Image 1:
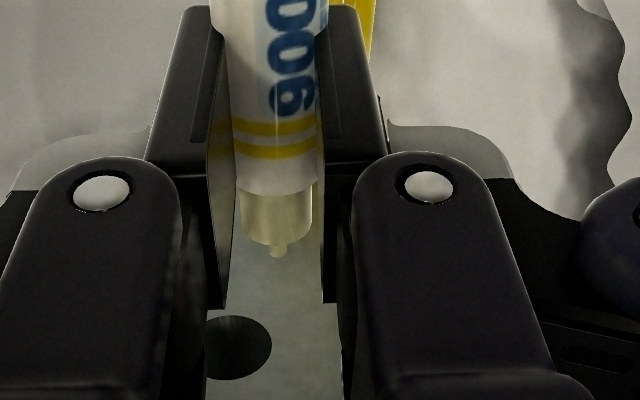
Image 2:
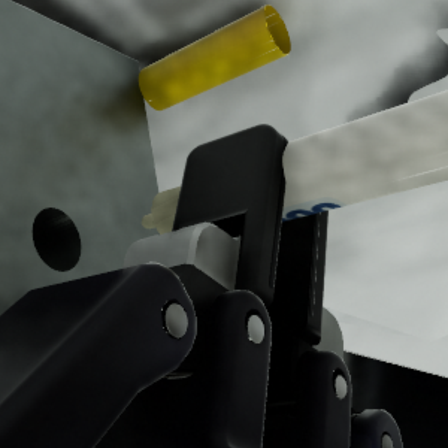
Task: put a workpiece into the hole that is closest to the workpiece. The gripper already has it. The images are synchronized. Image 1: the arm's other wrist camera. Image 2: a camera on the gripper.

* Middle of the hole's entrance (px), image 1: (228, 345)
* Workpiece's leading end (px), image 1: (277, 255)
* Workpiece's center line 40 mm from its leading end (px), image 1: (270, 40)
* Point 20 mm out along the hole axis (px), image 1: (223, 262)
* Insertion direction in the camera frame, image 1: [-0.04, 0.82, 0.57]
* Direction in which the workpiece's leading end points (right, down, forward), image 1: [-0.02, 0.77, 0.64]
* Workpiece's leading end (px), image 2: (143, 223)
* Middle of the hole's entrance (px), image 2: (57, 239)
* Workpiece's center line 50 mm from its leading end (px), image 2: (334, 168)
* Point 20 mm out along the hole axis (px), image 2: (120, 215)
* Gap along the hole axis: 1.9 cm
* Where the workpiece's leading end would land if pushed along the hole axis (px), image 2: (85, 244)
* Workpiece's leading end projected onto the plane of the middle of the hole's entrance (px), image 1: (277, 331)

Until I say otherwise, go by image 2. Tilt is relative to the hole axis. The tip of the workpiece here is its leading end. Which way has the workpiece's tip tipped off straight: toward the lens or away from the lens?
Away from the lens, by 4.7°.

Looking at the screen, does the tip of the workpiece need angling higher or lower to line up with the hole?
Lower

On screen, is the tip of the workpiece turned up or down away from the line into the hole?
up

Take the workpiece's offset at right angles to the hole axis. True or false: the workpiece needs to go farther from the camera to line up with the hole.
False

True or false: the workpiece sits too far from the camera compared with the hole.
True

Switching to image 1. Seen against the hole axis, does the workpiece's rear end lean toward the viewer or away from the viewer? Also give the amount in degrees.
Toward, 5.3 degrees

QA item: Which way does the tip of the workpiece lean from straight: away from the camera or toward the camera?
The tip leans 5.3° away from the camera.

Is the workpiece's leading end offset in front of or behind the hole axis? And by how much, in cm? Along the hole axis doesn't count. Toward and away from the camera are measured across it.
Behind, 0.3 cm
